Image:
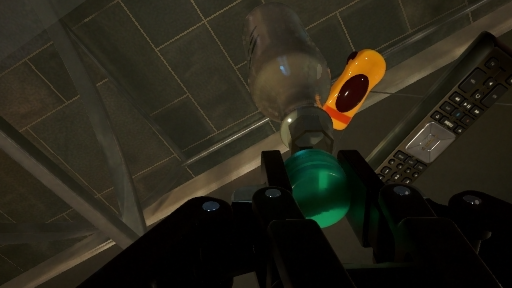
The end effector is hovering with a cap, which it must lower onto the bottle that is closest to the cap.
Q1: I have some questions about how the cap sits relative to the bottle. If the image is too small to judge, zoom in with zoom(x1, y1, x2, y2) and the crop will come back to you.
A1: zoom(210, 100, 370, 260)
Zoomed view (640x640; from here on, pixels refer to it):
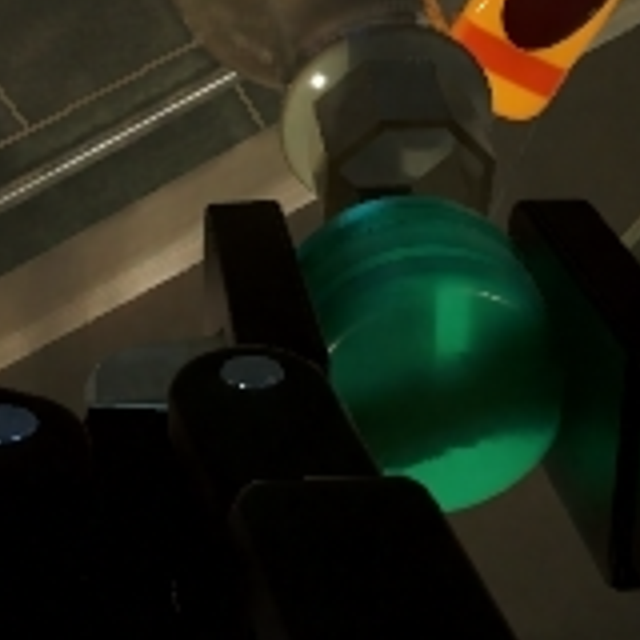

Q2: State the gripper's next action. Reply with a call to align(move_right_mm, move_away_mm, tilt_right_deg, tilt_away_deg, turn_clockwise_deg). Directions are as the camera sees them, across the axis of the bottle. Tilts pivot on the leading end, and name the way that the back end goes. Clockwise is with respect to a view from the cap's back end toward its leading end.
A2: align(4.7, 8.1, -1, 8, 0)

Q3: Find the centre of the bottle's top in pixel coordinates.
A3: [409, 191]

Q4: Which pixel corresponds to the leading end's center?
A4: [399, 310]

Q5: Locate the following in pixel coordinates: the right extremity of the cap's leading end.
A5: [527, 270]

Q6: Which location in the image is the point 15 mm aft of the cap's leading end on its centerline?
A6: [427, 395]

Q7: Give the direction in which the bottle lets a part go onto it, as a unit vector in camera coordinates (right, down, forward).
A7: [-0.08, -0.55, 0.83]

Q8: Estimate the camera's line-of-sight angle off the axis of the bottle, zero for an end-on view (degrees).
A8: 36°

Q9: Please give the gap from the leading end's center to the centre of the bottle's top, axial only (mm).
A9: 29.6 mm

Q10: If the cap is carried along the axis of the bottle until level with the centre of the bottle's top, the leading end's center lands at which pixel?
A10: [351, 148]
